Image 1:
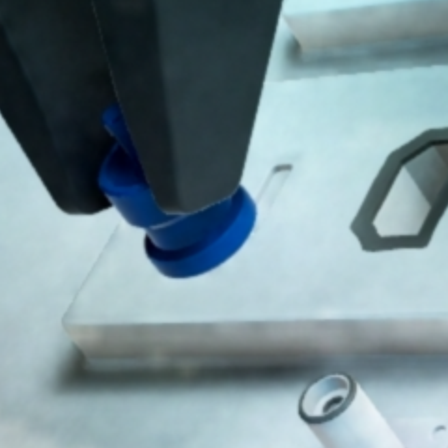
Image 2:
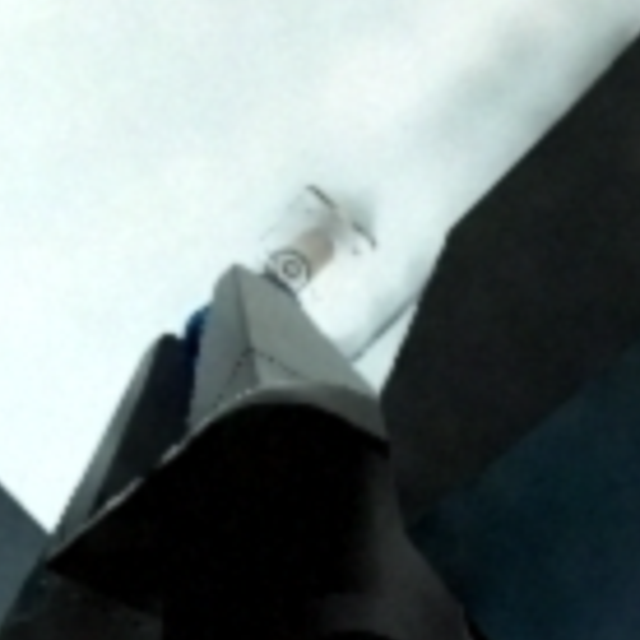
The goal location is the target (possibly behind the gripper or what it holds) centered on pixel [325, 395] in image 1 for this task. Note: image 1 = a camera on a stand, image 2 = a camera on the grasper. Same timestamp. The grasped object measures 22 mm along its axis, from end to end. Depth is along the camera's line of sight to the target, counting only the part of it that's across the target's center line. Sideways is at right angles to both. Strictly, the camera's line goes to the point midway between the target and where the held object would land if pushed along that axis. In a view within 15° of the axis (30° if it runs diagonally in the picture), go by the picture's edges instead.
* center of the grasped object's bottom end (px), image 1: [207, 237]
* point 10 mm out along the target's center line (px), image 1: [287, 343]
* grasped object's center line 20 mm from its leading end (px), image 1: [122, 123]
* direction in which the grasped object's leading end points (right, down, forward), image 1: [0.50, 0.67, 0.55]
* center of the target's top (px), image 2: [286, 272]
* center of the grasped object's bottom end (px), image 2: [261, 316]
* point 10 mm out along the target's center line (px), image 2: [266, 288]
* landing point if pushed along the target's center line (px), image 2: [315, 268]
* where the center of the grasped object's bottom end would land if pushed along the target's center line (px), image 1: [309, 375]
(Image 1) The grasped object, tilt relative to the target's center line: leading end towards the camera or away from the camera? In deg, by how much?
0°
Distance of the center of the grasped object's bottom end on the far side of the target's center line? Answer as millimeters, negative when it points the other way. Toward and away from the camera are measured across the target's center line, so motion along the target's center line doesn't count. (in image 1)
+5.4
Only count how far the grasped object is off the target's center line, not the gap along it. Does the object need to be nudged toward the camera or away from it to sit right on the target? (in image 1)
Toward it
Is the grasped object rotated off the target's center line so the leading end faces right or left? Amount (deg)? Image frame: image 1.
0°
